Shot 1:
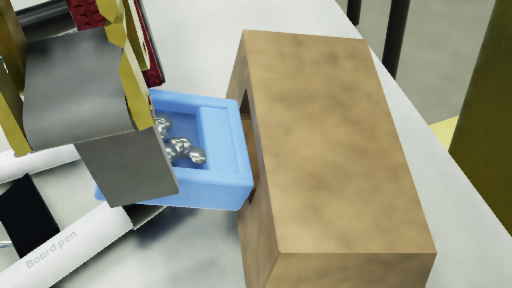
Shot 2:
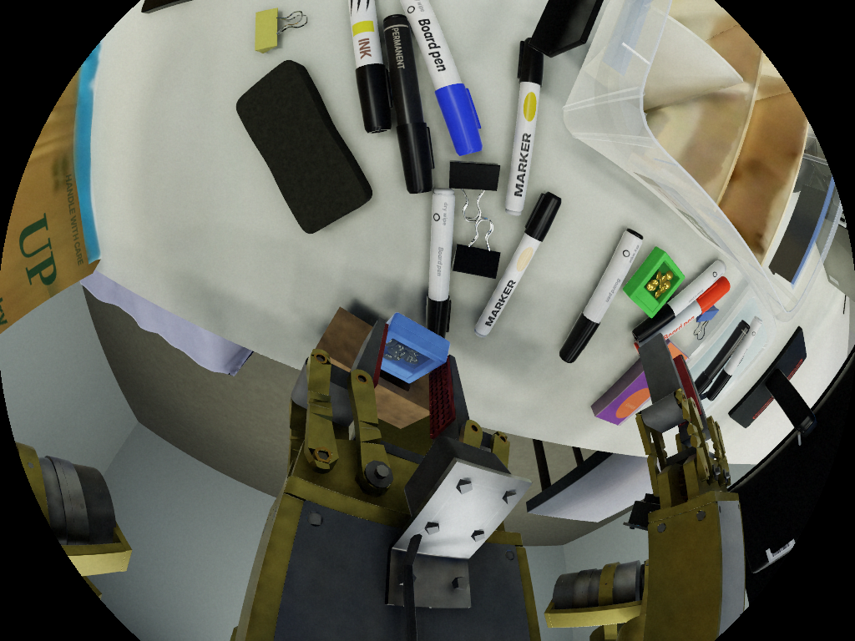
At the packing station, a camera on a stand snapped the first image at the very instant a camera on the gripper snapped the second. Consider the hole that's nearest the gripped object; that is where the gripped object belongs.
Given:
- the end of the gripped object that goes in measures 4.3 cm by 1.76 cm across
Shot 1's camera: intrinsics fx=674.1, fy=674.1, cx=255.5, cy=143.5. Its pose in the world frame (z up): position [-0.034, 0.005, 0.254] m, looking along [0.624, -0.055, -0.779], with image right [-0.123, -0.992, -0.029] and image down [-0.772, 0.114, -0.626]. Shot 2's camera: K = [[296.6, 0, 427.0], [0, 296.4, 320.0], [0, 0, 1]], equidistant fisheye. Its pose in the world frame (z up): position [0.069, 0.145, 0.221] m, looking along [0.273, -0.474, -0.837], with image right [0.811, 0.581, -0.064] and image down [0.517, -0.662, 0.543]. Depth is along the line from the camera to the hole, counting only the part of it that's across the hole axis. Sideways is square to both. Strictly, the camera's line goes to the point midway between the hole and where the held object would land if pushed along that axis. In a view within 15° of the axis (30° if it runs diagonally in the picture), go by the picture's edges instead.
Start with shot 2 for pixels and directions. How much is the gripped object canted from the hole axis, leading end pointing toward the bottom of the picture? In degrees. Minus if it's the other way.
-1
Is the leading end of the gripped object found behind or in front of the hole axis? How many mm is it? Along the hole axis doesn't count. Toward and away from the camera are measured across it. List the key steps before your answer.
Shot 2: leading end at (389, 363), hole at (387, 369)
Shot 1: leading end at (239, 154), hole at (247, 145)
Let g be the gap along the axis, d the offset away from shot 2's camera, and s the offset downward in shot 2
s ≈ -2.9 mm
In shot 2 it looks 3.9 mm out along the axis: 0.59 g + 0.8 d + 0.01 s = 3.9
In shot 1 it looks 3.1 mm out along the axis: 0.97 g + 0.22 d + 0.06 s = 3.1
Solving: g = 2.7 mm, d = 2.9 mm
Answer: Behind, 2.9 mm
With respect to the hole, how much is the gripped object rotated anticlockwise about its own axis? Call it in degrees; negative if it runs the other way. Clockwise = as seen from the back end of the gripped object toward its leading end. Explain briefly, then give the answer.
Across its leading end, its midline runs from (364, 350) to (412, 375)
Matched to the hole, that would run from (365, 349) to (412, 375)
So it's rolled about 1° anticlockwise
Answer: 1
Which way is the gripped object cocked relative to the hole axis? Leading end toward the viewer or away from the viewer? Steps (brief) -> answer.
If it were straight, the gripped object would be seen about 37° from end-on
It's seen about 29° from end-on
Its back end leans 37 - 29 = 8° toward the viewer, so its leading end points away from the viewer
Answer: Away
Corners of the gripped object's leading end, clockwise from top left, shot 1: (238, 98), (256, 186), (240, 213), (225, 127)
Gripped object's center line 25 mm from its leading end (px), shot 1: (175, 147)
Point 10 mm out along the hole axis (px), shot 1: (222, 144)
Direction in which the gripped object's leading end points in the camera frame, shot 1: [0.93, 0.10, 0.36]
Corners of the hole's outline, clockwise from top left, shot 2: (367, 346), (414, 373), (408, 392), (358, 365)
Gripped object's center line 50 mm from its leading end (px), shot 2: (418, 339)
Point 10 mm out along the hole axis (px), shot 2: (393, 364)
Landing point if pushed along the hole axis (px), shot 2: (387, 364)
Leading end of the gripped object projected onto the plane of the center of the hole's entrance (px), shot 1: (246, 154)
